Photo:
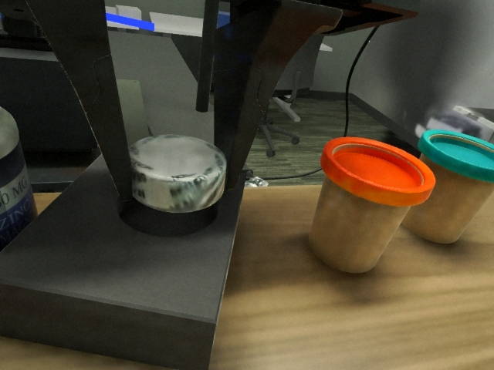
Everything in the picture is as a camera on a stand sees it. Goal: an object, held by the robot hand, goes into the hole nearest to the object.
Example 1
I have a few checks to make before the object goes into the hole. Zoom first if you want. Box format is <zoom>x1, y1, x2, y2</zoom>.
<zoom>120, 120, 310, 310</zoom>
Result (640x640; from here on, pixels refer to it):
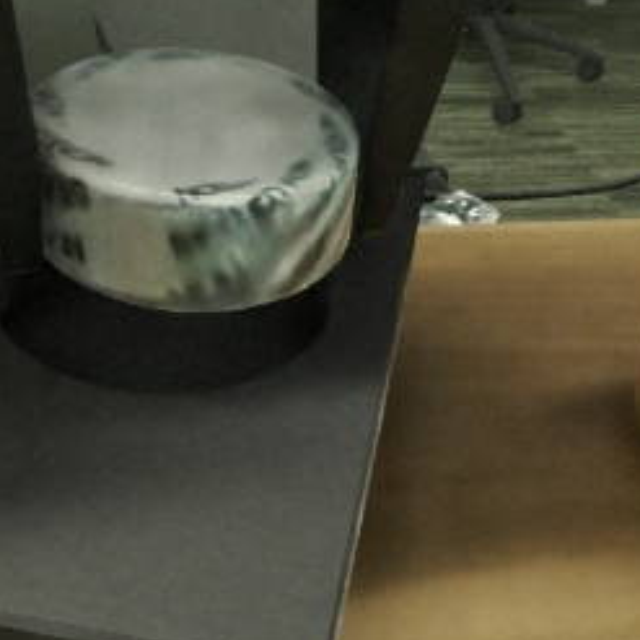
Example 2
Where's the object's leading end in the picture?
(192, 228)
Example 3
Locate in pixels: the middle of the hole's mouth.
(168, 276)
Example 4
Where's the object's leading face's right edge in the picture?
(342, 235)
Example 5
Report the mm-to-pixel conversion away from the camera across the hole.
4.7
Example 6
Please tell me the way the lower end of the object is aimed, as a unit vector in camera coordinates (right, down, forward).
[-0.16, 0.84, 0.51]
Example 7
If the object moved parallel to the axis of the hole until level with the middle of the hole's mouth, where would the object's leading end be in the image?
(190, 277)
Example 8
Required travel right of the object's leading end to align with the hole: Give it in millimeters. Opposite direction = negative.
-2.8
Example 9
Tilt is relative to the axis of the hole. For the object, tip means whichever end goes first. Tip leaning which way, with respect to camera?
Toward the camera.
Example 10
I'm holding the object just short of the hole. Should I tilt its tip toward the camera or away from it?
Away from the camera.
